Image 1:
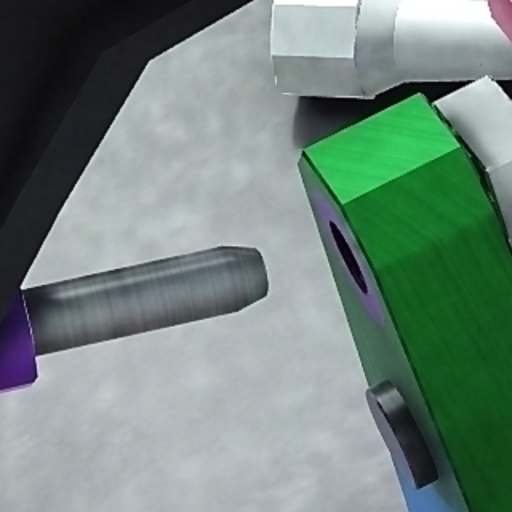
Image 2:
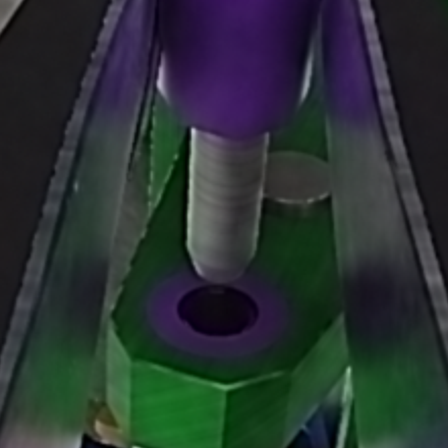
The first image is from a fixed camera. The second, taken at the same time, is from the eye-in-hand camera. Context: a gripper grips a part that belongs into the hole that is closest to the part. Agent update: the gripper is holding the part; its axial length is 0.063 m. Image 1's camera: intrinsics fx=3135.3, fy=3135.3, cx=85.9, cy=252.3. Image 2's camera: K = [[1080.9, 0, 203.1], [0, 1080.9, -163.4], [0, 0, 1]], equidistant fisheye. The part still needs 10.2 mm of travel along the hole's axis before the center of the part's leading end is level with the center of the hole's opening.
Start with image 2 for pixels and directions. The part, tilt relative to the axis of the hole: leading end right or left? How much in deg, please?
1° left

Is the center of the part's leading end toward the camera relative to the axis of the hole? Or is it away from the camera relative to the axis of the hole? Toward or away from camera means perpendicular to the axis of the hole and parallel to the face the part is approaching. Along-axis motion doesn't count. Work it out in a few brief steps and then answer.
Image 2: leading end at [220, 264], hole at [218, 311]
Image 1: leading end at [262, 271], hole at [349, 257]
Let g be the gap along the axis, d the offset away from image 2's camera, and s the offset to the right in image 2
s ≈ -0.1 mm
In image 2 it looks 5.6 mm out along the axis: 0.77 g + 0.63 d = 5.6
In image 1 it looks -3.3 mm across the axis (down is positive): 0.92 d - 0.39 s = -3.3
Solving: g = 10.2 mm, d = -3.6 mm
=> Toward

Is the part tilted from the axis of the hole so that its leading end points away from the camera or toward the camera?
Away
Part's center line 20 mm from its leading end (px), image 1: [97, 307]
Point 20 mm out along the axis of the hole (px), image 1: [200, 335]
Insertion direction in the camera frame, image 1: [0.89, -0.46, 0.06]
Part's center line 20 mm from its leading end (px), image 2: [228, 151]
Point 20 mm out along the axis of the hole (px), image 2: [225, 180]
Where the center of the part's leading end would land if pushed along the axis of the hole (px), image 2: [216, 328]
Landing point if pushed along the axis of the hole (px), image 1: [338, 232]

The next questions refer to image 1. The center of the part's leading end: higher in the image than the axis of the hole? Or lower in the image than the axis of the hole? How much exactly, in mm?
3.3 mm higher

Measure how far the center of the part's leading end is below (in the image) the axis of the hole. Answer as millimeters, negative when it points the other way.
-3.3
